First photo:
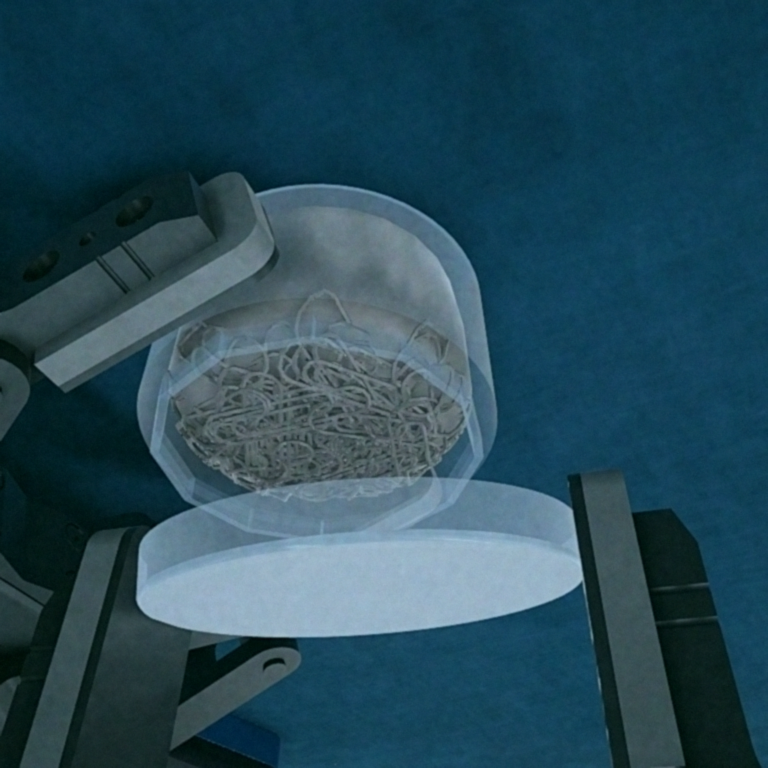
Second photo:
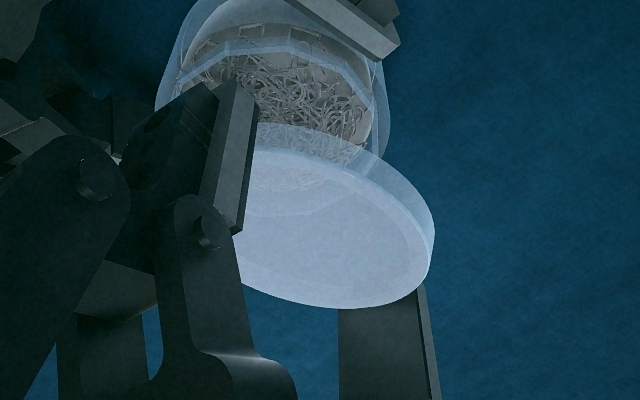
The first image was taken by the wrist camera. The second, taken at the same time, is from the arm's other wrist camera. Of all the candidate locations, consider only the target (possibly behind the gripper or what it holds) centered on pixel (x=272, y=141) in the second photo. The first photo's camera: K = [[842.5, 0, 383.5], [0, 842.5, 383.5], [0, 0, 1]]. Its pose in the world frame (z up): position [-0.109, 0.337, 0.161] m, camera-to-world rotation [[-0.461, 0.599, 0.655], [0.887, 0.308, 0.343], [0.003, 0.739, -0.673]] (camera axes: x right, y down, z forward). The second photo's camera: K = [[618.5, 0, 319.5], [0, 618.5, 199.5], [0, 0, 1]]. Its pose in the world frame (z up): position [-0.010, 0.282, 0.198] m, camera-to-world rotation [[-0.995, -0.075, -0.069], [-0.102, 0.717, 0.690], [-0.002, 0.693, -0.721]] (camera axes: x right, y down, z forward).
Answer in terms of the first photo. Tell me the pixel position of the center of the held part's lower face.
[361, 549]

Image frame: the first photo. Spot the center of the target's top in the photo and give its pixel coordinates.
[317, 454]

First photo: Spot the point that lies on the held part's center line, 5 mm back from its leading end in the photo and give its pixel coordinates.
[363, 584]

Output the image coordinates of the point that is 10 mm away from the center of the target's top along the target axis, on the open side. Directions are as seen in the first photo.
[314, 506]

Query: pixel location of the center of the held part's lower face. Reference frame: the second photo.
[301, 216]

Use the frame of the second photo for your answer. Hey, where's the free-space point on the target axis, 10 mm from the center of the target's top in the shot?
[269, 168]

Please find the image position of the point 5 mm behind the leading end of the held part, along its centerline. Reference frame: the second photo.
[295, 234]

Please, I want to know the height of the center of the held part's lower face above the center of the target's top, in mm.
20.8

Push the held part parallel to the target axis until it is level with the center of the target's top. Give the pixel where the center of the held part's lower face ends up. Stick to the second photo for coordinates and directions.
[303, 157]

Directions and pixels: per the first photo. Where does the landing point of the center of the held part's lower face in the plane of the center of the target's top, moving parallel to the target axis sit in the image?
[363, 433]

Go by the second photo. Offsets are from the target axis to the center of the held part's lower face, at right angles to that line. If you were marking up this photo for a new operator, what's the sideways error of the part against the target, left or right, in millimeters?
Right, 8.1 mm

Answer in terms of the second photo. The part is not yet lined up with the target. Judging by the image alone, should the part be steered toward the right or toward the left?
Toward the left

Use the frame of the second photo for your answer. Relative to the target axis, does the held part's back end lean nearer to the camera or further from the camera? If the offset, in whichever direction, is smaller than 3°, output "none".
further

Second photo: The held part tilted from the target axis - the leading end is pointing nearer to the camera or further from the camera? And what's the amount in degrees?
11° nearer

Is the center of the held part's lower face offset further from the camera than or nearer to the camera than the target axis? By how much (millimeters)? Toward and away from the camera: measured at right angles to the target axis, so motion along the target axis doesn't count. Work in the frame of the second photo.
4.4 mm further

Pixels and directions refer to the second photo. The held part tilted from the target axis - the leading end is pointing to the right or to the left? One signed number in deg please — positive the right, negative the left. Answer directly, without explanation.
13

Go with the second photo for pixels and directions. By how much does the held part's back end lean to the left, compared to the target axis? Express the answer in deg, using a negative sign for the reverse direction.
13

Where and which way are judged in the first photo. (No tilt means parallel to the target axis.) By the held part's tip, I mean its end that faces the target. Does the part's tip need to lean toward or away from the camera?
It needs to lean away from the camera.

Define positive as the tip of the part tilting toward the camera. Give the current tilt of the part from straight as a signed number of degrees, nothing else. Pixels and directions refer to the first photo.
17
